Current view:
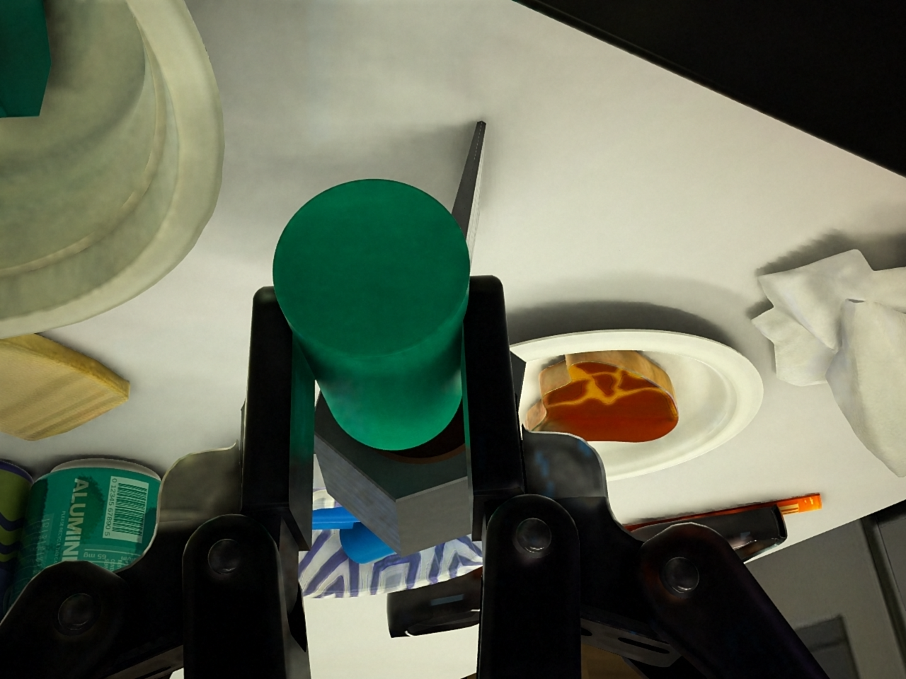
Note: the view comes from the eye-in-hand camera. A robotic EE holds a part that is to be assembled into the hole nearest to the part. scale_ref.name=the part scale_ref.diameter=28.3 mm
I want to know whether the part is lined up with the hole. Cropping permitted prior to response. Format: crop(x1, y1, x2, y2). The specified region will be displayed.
crop(110, 170, 580, 640)
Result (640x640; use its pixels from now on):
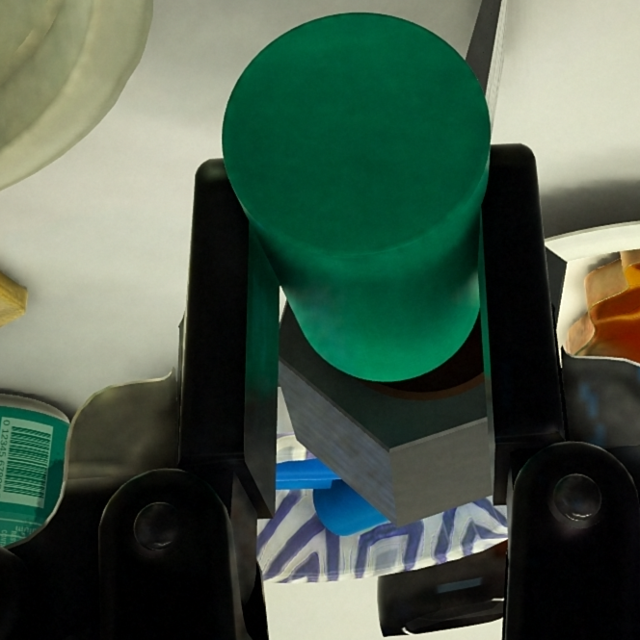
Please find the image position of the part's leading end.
(388, 290)
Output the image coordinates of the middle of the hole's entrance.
(422, 304)
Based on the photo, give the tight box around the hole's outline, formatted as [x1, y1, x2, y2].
[328, 224, 516, 391]
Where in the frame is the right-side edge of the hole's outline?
(516, 299)
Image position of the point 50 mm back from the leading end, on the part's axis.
(363, 163)
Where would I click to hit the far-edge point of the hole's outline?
(417, 224)
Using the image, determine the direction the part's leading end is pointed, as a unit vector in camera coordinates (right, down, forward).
[-0.01, 0.33, 0.94]
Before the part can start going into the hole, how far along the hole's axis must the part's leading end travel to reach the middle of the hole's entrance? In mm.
12.3 mm
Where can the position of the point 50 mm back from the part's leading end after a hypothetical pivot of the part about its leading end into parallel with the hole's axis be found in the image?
(371, 91)
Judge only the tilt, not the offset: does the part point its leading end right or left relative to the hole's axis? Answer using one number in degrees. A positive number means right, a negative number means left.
1
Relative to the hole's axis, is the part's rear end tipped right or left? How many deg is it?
left, 1°
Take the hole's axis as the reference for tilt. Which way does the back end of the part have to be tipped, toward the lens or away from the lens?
Away from the lens
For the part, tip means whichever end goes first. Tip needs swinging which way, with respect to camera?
Toward the camera.
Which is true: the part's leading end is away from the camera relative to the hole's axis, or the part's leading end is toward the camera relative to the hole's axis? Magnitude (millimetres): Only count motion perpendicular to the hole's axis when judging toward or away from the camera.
toward, 3.5 mm
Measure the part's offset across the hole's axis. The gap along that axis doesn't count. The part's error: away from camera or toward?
Toward the camera.
